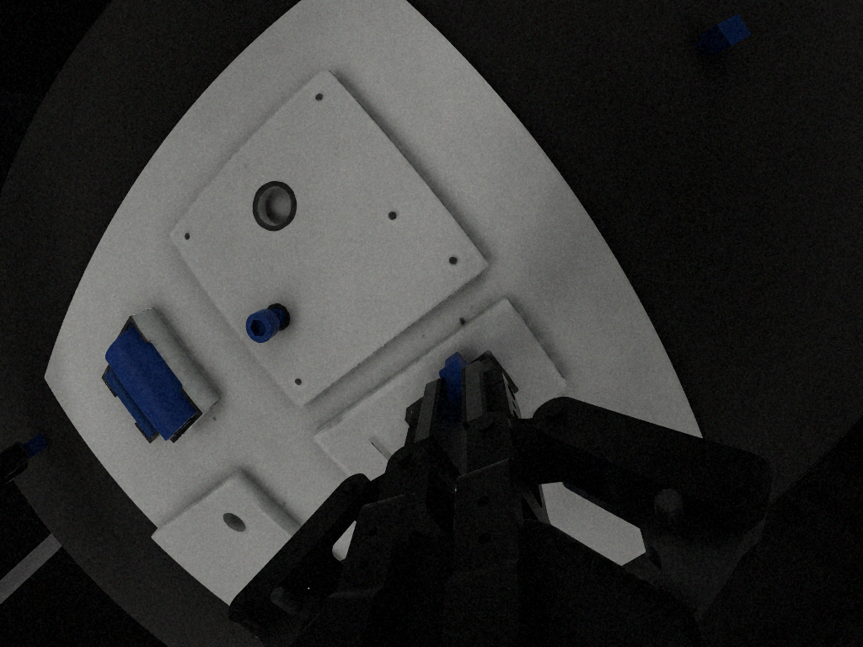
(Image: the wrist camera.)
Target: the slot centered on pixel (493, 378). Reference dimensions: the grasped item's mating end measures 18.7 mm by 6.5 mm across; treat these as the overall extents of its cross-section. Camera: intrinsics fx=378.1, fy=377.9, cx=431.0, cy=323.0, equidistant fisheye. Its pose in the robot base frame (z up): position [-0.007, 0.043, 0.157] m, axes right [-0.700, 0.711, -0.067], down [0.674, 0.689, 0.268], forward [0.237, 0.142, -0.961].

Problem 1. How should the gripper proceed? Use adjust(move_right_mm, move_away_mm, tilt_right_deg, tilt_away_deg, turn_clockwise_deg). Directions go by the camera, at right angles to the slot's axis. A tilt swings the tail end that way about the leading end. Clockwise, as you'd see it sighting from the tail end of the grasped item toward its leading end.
adjust(11.8, 6.5, 1, -6, 1)
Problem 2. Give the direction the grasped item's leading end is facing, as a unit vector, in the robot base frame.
[-0.09, -0.08, -0.99]
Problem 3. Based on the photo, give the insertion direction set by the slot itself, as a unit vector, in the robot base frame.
[0.00, 0.00, -1.00]
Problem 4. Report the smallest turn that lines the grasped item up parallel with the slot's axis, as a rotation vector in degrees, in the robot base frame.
[4, -5, 0]
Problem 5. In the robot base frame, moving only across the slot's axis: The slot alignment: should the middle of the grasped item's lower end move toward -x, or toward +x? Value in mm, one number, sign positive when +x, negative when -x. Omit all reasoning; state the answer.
-5.7
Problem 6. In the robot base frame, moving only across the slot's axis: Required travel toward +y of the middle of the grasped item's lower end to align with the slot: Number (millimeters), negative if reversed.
12.2
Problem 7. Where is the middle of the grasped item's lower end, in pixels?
(465, 371)
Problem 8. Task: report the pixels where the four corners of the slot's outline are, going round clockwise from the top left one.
(473, 366), (488, 356), (513, 389), (499, 398)
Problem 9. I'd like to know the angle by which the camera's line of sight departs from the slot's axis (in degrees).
24
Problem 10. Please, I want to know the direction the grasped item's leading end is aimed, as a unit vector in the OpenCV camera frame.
[0.07, -0.38, 0.92]
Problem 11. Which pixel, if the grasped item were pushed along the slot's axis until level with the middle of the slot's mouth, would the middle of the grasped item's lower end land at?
(464, 368)
